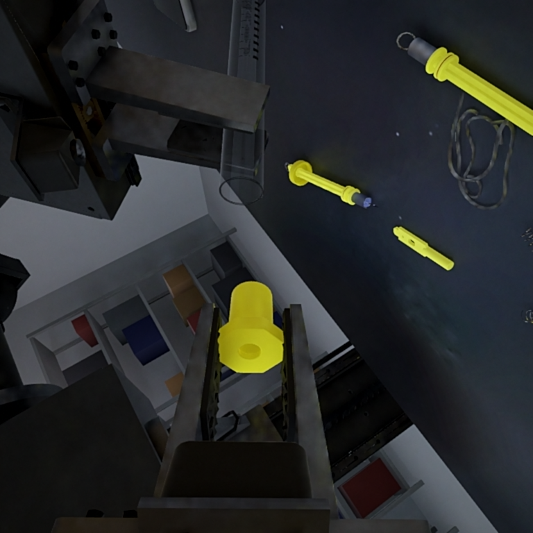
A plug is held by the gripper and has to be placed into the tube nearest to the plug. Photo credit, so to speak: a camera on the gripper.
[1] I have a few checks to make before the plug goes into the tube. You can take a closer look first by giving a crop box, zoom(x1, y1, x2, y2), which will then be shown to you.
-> zoom(60, 30, 390, 360)
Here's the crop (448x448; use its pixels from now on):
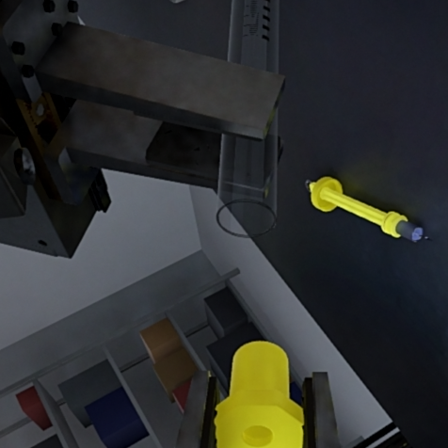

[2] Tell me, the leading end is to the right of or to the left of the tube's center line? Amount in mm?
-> right, 5.8 mm

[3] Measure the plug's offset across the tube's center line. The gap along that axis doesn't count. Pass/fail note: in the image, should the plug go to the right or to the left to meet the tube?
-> To the left

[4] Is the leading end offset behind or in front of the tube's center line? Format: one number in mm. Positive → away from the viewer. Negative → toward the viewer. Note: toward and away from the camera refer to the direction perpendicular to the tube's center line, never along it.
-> 9.6

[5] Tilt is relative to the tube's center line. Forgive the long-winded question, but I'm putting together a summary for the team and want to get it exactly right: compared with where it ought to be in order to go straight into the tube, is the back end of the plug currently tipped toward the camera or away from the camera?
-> Toward

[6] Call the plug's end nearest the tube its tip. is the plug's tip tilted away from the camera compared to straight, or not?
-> yes

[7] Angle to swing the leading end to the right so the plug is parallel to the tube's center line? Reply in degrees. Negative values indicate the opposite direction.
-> -1

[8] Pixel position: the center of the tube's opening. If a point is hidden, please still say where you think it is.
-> (246, 220)

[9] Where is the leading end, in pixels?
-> (260, 361)

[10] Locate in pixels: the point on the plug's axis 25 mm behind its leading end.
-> (258, 426)

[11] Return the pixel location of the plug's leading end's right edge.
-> (288, 362)

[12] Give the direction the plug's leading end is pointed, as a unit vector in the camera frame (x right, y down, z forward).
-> [0.00, -0.62, 0.79]

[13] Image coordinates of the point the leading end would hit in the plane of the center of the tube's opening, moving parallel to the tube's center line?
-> (263, 239)

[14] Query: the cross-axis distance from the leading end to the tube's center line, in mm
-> 11.2 mm
